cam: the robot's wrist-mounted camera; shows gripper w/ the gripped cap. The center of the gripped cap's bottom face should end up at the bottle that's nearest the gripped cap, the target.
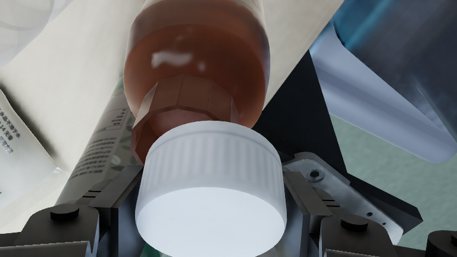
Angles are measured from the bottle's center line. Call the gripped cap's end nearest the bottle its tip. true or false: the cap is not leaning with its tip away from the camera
true
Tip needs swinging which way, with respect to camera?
Away from the camera.
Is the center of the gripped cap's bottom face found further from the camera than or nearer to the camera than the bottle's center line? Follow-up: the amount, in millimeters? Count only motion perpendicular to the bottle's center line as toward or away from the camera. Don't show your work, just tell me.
Nearer, 1 mm
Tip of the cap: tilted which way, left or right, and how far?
2° to the left
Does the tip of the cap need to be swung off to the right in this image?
Yes.
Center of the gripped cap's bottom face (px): [213, 165]
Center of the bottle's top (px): [184, 149]
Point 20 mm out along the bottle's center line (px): [174, 199]
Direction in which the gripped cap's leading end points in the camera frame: [0.01, -0.71, 0.70]
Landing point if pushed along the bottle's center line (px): [215, 150]
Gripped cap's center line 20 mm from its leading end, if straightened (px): [209, 221]
